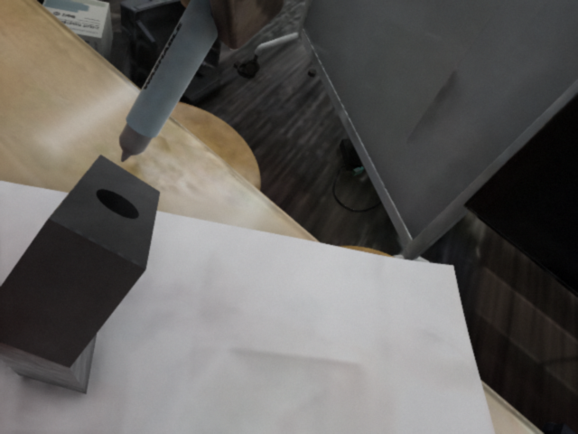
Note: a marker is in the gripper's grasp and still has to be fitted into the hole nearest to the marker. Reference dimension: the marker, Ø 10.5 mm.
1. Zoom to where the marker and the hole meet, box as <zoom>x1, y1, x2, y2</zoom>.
<zoom>10, 10, 220, 220</zoom>
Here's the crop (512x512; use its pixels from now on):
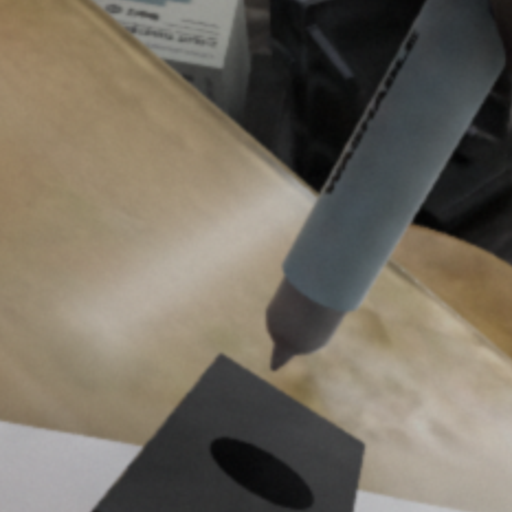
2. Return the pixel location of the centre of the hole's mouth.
(263, 473)
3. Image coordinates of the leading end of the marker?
(273, 369)
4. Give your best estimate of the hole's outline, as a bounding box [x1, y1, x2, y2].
[209, 437, 313, 509]
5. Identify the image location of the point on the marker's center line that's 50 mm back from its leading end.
(461, 42)
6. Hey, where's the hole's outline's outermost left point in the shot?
(211, 441)
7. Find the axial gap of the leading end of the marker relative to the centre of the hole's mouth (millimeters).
14 mm
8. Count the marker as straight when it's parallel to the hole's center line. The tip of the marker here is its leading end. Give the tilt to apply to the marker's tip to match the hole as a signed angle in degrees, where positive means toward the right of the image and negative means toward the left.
-4°
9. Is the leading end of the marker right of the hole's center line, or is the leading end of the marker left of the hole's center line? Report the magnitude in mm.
left, 7 mm
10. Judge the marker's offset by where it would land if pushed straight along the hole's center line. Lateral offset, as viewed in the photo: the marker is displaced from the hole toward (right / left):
Left
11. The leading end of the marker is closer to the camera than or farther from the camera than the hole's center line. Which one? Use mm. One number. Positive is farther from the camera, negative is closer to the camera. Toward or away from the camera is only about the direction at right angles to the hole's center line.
0
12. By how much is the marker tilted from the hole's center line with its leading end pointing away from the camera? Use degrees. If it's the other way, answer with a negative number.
+15
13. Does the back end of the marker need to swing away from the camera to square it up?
Yes
